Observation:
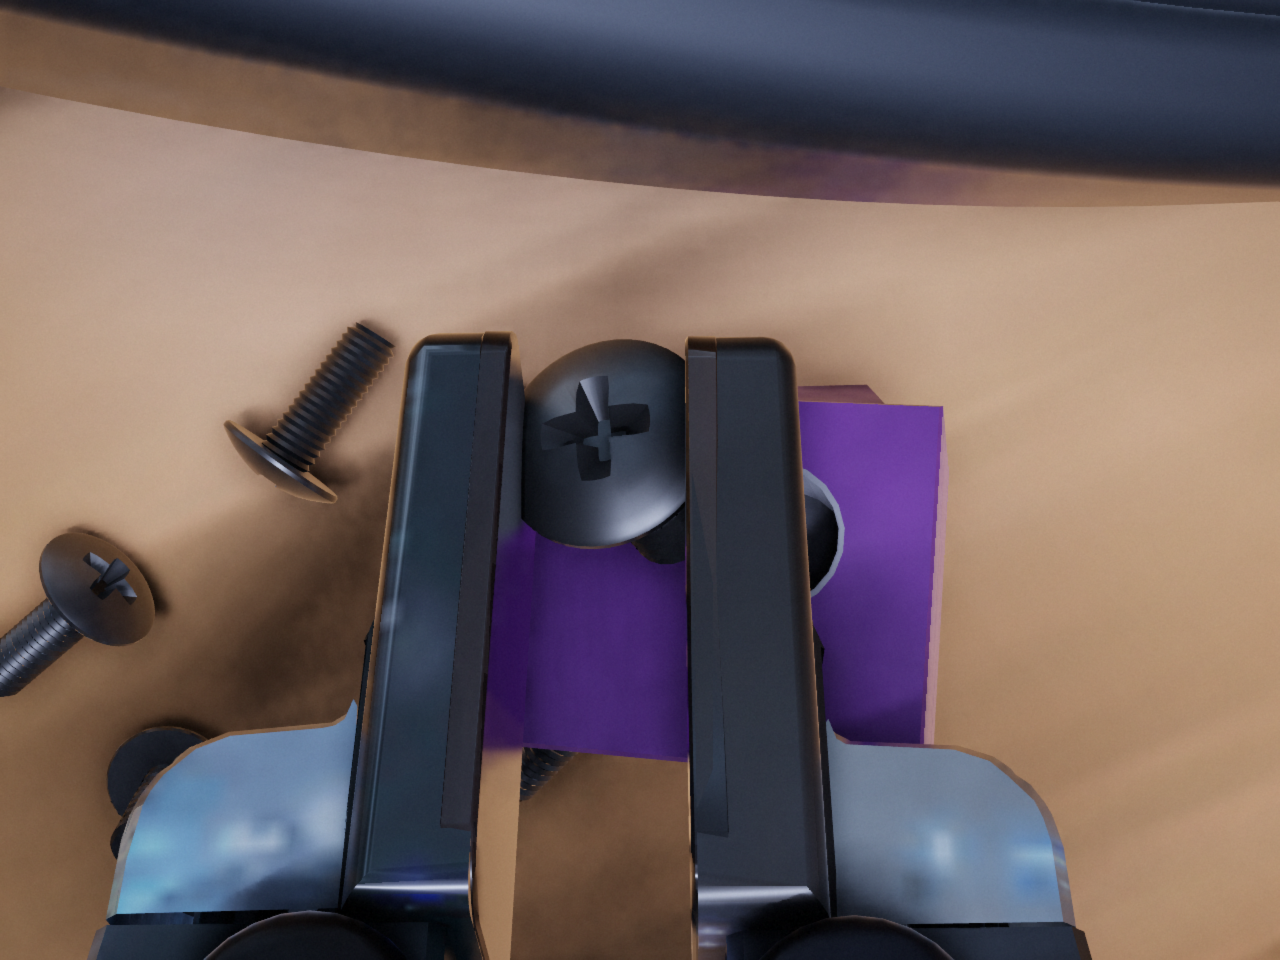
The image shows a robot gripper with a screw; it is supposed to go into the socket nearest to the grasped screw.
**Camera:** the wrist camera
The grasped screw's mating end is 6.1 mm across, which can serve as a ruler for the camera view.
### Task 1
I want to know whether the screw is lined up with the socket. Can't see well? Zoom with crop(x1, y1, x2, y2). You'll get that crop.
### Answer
crop(450, 320, 1000, 870)
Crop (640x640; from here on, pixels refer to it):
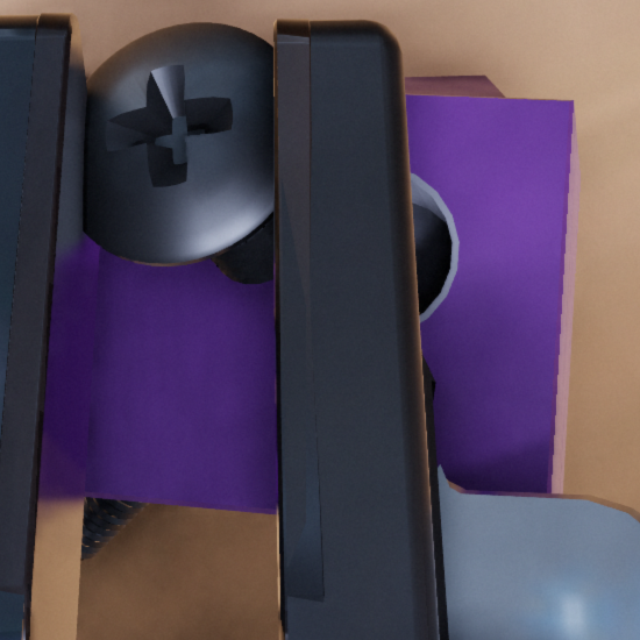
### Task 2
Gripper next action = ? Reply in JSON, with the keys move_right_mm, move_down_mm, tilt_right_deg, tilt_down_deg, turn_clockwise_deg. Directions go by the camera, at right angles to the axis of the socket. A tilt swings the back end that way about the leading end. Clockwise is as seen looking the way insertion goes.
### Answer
{"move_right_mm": 6.4, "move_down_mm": -0.1, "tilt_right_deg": 6, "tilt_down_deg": 13, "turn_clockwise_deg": 0}
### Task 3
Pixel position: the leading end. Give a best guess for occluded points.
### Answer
(262, 245)
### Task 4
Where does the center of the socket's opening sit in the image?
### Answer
(369, 250)
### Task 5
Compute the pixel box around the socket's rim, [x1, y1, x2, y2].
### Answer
[288, 170, 452, 332]
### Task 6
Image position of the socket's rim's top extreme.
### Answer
(368, 169)
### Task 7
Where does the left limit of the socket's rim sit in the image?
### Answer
(288, 253)
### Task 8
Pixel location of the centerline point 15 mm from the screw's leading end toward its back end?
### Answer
(186, 148)
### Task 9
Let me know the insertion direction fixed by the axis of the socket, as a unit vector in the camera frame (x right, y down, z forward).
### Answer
[0.21, 0.18, 0.96]
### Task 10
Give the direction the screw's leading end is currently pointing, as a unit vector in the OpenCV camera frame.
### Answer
[0.31, 0.40, 0.86]
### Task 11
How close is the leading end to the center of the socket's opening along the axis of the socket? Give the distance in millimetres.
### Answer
Can't tell exactly from nearly end-on: roughly 2 to 15 mm. A side view would help.
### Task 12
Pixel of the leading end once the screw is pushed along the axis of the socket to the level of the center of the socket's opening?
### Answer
(273, 254)
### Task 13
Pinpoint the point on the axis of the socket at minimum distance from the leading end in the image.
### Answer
(361, 241)
